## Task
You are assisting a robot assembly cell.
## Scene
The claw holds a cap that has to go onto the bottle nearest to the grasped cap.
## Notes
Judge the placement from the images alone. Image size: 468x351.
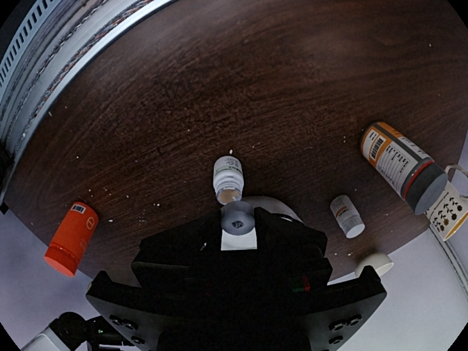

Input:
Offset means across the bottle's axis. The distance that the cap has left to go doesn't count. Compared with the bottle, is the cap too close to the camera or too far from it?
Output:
Too close
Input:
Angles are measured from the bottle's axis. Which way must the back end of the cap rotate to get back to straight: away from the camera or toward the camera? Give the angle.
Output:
Away from the camera, 6.9°
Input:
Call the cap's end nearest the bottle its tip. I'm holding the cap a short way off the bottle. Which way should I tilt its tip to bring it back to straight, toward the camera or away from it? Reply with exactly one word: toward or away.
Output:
toward
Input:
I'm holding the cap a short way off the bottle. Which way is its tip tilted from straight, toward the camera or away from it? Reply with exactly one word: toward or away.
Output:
away
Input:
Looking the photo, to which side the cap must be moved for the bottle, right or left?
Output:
Left
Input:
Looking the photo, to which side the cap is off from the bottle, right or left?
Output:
Right
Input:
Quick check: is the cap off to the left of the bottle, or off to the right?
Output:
It's off to the right.
